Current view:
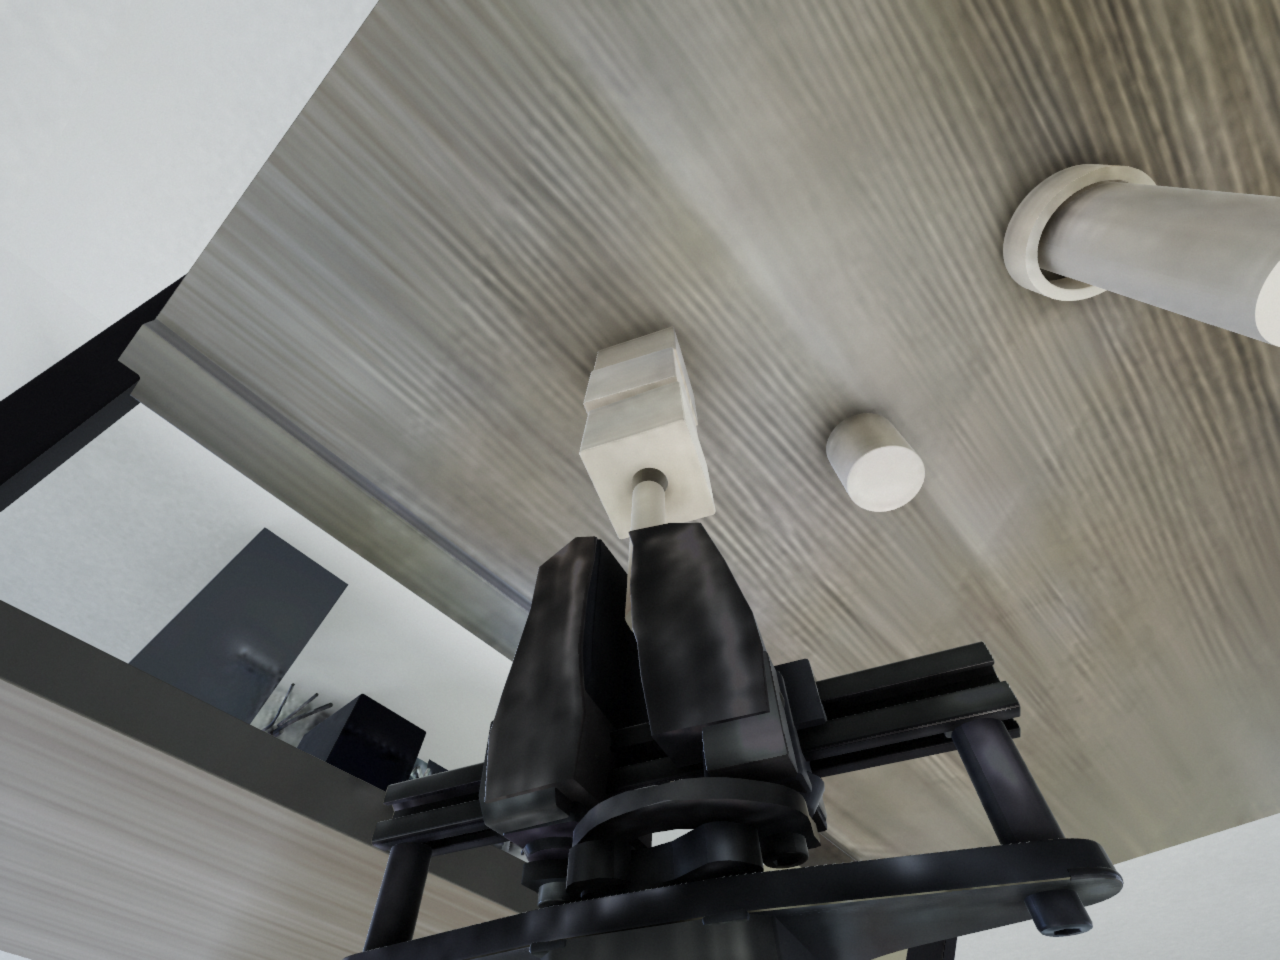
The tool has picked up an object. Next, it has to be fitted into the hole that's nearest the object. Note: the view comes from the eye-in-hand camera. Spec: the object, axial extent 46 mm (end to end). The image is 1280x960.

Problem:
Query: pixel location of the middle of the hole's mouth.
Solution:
[649, 483]
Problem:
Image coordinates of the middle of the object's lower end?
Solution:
[648, 493]
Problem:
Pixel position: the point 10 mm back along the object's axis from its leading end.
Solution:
[648, 515]
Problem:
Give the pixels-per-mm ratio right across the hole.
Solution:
3.7
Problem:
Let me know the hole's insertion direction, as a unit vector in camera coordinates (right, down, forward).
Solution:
[0.01, -0.51, 0.86]
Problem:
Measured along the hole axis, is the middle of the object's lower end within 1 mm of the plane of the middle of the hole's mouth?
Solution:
yes
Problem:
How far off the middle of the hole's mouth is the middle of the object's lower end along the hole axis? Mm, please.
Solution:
1 mm
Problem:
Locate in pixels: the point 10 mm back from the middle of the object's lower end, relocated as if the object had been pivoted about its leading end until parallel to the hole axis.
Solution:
[648, 514]
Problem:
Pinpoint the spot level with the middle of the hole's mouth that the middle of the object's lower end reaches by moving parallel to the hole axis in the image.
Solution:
[648, 492]
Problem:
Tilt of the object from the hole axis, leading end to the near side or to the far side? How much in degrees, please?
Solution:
1° to the near side
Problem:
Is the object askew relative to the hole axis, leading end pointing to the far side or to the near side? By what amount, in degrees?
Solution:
1° to the near side
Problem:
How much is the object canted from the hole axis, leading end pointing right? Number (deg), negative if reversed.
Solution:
1
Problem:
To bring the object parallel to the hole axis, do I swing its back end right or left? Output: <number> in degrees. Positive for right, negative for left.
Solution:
1
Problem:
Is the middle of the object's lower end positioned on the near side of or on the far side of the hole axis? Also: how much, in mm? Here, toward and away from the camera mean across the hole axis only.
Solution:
3 mm to the far side
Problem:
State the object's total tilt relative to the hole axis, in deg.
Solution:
1
